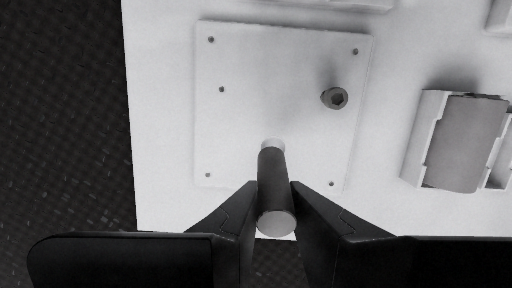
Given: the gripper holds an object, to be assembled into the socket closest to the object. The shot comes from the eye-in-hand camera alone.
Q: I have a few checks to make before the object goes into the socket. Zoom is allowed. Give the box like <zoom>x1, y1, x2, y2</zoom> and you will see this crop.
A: <zoom>190, 100, 340, 250</zoom>
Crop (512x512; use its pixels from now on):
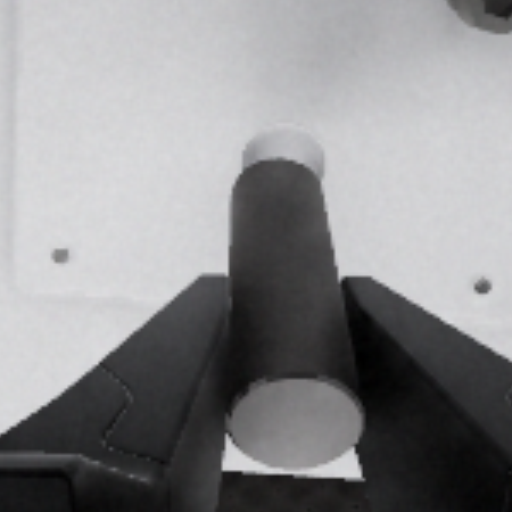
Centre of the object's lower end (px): [276, 197]
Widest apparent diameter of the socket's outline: 84 px
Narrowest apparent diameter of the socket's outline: 80 px
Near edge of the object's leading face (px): [265, 157]
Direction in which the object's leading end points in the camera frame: [0.02, -0.48, 0.88]
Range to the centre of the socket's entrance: 15.4 cm
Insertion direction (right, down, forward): [0.00, -0.26, 0.97]
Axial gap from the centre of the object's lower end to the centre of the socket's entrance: 24.5 mm
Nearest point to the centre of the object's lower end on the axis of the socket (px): [294, 204]
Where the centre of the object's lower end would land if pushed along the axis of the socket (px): [268, 158]
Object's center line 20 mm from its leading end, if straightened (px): [286, 240]
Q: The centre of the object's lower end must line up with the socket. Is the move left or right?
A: Right
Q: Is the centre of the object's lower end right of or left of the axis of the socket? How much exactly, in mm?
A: 2.7 mm left
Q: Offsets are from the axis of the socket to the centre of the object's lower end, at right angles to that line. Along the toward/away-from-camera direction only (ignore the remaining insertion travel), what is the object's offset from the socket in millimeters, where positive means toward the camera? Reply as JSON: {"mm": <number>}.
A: {"mm": 2.1}
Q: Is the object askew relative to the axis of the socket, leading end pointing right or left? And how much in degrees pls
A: 4° right
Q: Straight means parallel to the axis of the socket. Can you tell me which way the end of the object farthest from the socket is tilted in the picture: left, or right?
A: Left
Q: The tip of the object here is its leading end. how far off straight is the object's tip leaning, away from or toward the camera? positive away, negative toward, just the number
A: -13°
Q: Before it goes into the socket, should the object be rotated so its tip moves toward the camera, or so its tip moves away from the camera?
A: It should be rotated so its tip moves away from the camera.
